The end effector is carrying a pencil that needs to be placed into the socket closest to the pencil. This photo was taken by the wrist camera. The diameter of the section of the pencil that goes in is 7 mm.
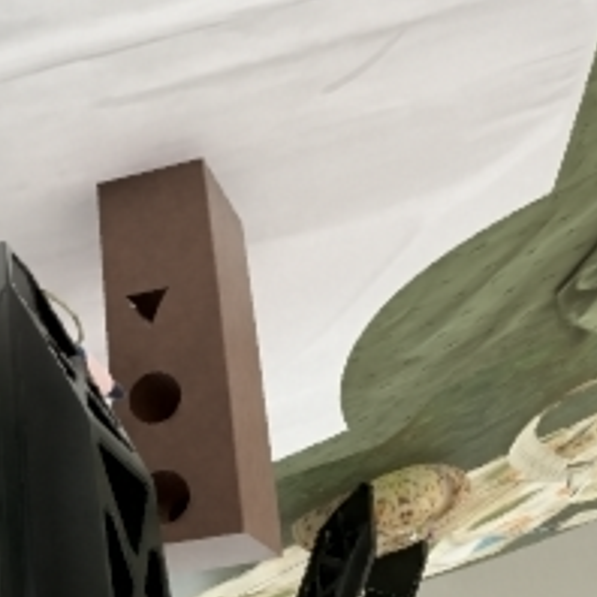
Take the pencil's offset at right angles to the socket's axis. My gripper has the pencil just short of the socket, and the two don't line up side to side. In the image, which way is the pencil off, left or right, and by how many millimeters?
Left, 2.0 mm
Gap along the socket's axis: 14.3 mm
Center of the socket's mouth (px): (154, 397)
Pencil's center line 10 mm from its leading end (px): (97, 381)
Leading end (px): (120, 396)
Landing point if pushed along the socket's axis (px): (145, 416)

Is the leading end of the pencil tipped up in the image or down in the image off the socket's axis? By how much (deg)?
1 degree up
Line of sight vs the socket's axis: 25 degrees

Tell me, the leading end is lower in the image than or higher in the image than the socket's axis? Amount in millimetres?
3.7 mm lower
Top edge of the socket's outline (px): (153, 371)

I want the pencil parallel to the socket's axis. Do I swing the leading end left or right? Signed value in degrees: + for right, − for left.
-4
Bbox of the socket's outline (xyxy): [128, 371, 181, 424]
